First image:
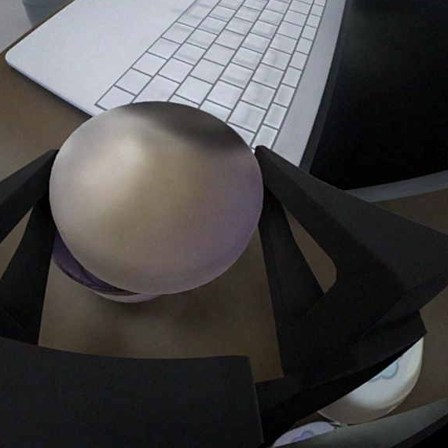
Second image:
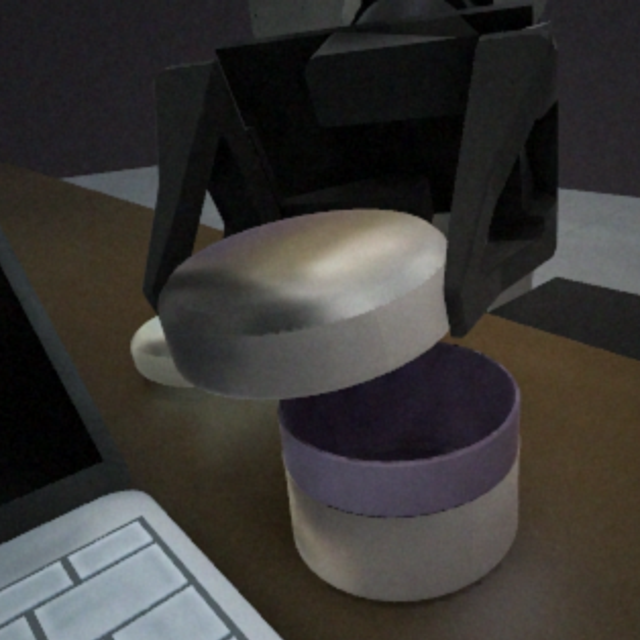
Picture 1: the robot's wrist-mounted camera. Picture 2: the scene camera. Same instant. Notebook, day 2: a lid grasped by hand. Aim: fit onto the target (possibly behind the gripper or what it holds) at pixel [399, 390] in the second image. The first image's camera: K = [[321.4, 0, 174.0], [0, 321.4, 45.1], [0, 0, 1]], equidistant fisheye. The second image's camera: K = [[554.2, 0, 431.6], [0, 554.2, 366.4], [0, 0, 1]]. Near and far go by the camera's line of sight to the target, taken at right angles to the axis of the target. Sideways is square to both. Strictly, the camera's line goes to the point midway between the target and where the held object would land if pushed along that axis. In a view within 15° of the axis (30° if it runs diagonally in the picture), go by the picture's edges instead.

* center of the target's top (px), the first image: (113, 216)
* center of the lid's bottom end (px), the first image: (156, 197)
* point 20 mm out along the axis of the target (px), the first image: (102, 198)
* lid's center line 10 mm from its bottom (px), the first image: (156, 183)
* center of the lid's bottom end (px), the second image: (321, 320)
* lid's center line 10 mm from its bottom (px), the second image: (312, 283)
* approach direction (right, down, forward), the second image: [0.02, 0.88, 0.47]
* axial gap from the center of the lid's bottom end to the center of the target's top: 19.2 mm
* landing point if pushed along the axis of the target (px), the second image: (330, 385)
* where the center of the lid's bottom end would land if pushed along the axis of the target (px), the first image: (160, 215)

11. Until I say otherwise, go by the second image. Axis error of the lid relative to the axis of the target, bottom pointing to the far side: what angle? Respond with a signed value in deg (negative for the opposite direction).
4.1

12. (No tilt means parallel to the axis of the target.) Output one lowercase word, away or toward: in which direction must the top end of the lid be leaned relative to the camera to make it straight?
away

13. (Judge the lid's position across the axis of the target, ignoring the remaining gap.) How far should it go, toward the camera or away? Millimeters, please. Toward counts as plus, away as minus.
+5.8 mm

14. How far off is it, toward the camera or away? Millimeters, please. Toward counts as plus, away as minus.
-5.8 mm

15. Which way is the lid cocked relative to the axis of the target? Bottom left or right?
right

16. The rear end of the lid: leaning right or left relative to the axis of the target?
left

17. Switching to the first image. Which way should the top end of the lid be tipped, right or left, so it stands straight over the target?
It should be tipped left.

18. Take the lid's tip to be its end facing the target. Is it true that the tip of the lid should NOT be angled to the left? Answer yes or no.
yes
